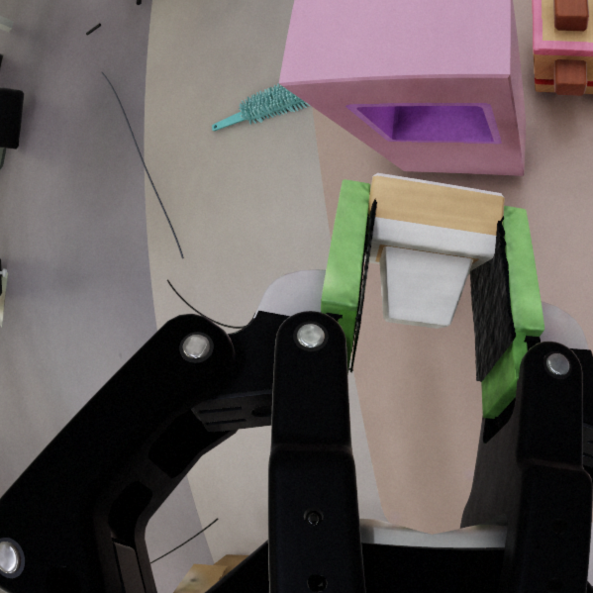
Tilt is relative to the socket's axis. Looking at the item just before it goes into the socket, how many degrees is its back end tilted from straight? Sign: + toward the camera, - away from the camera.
+11°
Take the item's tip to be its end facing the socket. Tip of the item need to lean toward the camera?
Yes
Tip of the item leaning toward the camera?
No
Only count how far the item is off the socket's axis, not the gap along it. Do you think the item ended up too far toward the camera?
Yes
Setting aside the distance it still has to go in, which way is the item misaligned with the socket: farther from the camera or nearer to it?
Nearer
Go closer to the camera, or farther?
Farther.
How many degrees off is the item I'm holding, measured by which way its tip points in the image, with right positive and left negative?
2°
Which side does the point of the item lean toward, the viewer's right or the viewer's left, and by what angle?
The viewer's right, 2°
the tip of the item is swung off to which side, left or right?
right
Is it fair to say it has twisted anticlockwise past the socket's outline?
No
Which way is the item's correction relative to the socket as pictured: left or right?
Left
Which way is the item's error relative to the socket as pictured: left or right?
Right
